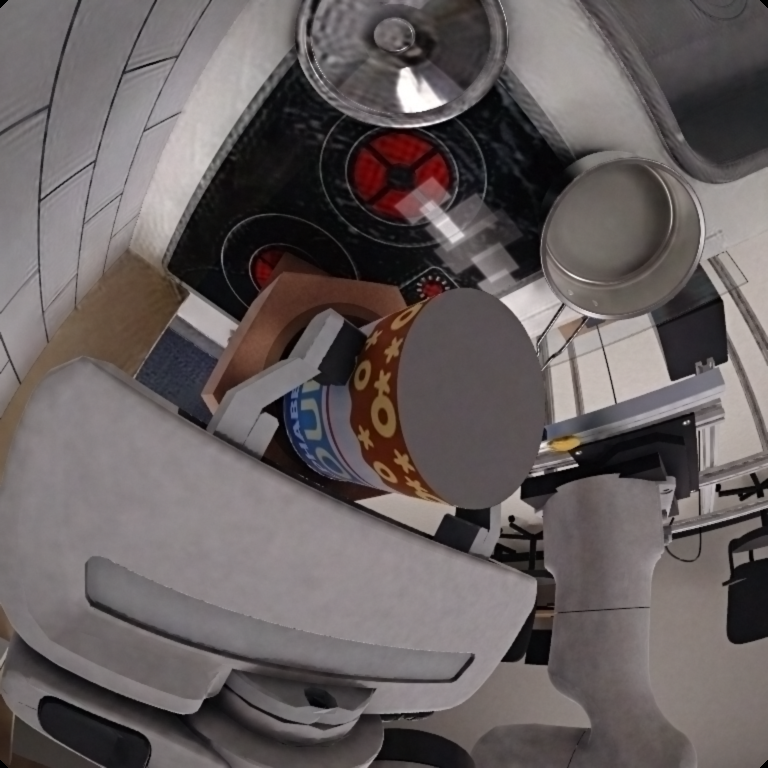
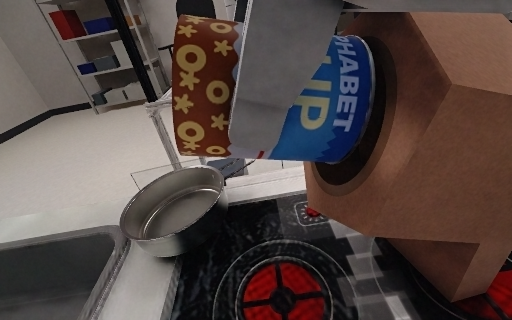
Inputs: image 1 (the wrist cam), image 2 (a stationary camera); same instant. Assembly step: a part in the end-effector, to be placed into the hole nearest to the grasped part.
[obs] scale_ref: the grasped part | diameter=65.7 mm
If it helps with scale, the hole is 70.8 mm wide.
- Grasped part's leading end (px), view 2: (336, 103)
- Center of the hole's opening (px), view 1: (347, 390)
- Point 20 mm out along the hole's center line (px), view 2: (304, 114)
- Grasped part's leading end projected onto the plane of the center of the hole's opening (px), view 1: (348, 408)
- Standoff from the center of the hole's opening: 3 mm
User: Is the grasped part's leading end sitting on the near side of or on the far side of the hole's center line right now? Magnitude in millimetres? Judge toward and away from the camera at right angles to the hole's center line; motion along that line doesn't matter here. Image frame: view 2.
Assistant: 2 mm to the far side
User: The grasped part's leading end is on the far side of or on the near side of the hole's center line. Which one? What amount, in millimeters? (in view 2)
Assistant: 2 mm to the far side
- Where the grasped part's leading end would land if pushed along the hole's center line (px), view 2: (340, 104)
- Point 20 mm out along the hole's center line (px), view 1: (370, 389)
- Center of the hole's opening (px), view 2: (339, 120)
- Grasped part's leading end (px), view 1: (351, 409)
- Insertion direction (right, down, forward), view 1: [-0.55, 0.03, 0.83]
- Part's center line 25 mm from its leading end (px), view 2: (292, 99)
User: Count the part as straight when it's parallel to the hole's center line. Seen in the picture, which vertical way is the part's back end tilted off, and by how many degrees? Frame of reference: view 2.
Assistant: Down, 3.9°
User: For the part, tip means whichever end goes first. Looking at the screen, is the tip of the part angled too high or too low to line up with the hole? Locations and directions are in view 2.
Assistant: Too high
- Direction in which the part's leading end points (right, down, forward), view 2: [0.99, 0.04, 0.16]
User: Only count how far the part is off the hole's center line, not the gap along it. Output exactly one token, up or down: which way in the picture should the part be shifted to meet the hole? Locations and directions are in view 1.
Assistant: up
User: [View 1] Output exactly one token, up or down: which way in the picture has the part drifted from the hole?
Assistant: down
